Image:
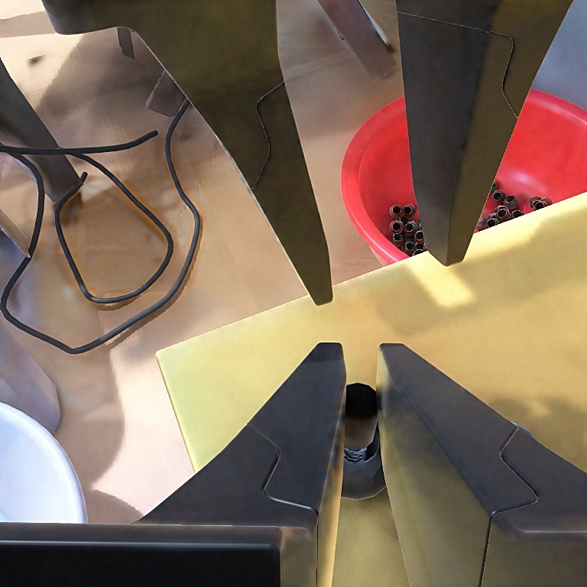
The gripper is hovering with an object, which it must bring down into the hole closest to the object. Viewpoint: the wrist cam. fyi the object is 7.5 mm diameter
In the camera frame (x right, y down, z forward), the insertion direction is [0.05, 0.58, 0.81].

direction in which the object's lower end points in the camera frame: [0.01, 0.61, 0.79]

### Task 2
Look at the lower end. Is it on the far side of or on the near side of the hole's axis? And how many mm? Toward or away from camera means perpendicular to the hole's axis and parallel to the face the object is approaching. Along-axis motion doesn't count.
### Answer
0.4 mm to the near side
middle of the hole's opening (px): [355, 439]
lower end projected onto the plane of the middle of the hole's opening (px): [353, 441]
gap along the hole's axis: 4.2 mm
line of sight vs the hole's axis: 23°
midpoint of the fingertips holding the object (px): [354, 371]
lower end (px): [354, 432]

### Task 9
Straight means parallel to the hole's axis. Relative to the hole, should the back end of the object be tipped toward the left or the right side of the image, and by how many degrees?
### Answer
Toward the left side, 2 degrees

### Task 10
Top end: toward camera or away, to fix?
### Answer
toward
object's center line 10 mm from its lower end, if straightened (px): [355, 409]
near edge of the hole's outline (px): [354, 462]
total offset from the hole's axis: 0.6 mm
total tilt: 3°
